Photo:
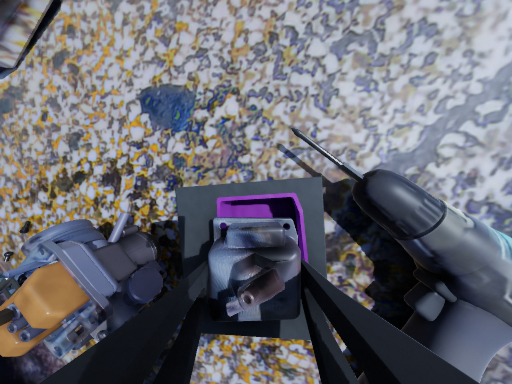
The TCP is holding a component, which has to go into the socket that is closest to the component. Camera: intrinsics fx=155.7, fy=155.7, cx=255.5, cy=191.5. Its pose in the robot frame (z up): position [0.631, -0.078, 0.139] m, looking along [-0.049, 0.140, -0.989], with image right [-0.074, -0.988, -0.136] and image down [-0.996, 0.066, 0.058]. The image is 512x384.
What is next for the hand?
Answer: Swing the component's tail end 8.0 degrees left and 2.4 degrees away from the camera, pivoting on its leading end. Twist it 5.1 degrees counterclockwise, as seen from its tail end. Move the component 0.9 mm right and 12.1 mm toward the camera. Then guide it straight in.
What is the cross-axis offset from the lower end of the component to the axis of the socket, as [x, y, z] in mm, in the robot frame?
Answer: [11.2, -4.6, 0.0]
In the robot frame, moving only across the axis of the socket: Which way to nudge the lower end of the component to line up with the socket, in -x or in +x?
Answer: +x
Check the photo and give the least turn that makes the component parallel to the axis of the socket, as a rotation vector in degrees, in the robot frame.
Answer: [-8, 0, 0]
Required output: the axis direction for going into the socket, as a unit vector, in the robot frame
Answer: [0.00, 0.00, -1.00]
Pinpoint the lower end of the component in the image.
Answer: (255, 264)
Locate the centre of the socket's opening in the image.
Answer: (262, 245)
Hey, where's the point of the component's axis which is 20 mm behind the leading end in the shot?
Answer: (256, 282)
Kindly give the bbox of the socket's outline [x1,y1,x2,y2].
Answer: [218, 196, 307, 291]
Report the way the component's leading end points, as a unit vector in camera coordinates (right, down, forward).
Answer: [-0.01, -0.05, 1.00]
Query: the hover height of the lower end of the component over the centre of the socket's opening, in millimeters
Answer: 5.8
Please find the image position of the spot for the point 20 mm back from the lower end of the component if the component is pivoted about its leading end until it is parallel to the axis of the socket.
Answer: (251, 282)
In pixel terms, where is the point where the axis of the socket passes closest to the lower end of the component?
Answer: (261, 248)
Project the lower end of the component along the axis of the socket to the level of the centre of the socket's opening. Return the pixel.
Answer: (256, 260)
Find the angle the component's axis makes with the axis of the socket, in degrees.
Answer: 8.3
